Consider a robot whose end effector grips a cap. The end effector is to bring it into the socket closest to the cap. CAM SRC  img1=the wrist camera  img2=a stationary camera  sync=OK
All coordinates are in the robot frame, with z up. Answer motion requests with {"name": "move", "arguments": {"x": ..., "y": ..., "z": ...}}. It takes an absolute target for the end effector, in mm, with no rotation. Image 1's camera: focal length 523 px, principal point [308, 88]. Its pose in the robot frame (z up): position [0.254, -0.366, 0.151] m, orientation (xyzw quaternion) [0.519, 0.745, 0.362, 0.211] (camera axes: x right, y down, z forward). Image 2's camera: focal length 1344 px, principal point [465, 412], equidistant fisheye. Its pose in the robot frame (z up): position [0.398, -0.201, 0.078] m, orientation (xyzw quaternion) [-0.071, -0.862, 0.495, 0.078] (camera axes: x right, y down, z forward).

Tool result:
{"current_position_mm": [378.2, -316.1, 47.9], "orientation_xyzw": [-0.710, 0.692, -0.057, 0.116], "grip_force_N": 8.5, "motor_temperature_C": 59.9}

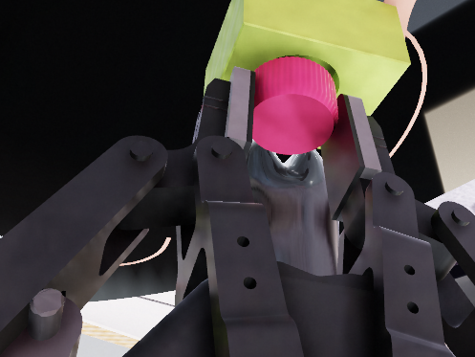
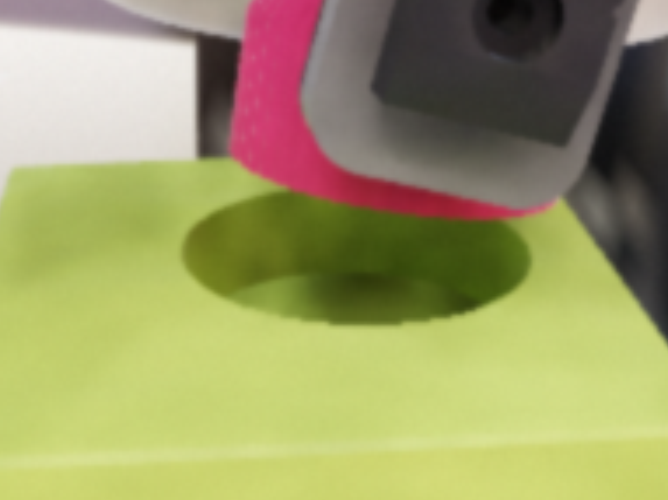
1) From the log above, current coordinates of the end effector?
[378.2, -316.1, 47.9]
